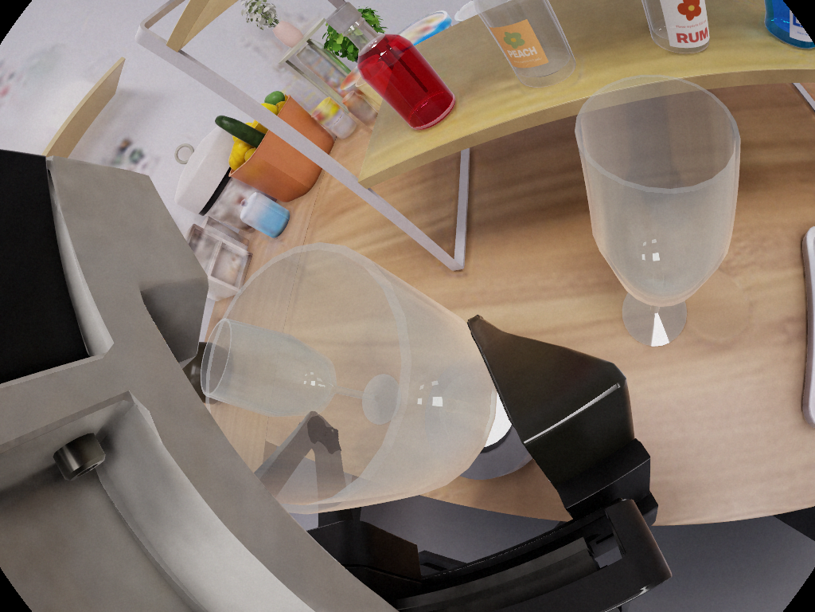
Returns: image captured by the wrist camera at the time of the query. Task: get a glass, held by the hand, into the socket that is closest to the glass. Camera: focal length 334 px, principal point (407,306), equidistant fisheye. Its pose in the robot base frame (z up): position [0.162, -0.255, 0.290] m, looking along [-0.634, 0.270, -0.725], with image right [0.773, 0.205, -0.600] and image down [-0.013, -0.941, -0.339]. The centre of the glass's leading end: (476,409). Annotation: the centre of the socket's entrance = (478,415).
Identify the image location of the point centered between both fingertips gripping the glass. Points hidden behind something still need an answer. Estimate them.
(393,380)
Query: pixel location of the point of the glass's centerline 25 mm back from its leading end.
(468,408)
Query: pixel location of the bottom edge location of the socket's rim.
(470,453)
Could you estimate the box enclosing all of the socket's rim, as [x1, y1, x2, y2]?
[444, 377, 514, 453]
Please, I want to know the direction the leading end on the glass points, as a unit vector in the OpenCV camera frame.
[0.40, 0.32, 0.86]
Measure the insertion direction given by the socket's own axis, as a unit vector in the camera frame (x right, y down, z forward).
[0.60, 0.34, 0.72]
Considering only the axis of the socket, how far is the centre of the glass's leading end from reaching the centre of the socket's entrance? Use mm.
28 mm
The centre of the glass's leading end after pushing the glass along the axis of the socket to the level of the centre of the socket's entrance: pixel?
(490,411)
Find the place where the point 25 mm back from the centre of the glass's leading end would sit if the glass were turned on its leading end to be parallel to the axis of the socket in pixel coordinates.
(460,406)
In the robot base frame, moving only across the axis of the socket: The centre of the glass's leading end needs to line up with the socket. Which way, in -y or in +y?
-y
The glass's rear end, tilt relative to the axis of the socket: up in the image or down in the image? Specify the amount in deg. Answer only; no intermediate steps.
Down, 1°
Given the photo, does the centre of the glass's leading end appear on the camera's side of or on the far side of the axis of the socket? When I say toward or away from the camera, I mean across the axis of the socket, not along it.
Camera's side
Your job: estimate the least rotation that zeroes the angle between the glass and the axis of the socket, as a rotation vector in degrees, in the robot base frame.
[-1, -14, 0]
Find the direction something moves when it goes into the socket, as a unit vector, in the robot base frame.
[0.00, 0.00, -1.00]
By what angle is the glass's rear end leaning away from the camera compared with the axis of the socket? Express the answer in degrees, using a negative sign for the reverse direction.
-14
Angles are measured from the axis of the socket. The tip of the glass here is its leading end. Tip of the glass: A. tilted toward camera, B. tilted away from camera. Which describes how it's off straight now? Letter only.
B
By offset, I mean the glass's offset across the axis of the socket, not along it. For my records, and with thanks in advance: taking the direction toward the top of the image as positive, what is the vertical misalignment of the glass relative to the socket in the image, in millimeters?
+5 mm
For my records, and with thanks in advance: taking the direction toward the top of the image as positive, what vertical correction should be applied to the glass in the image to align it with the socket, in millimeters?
-5 mm
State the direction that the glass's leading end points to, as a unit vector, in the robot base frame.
[-0.24, 0.01, -0.97]
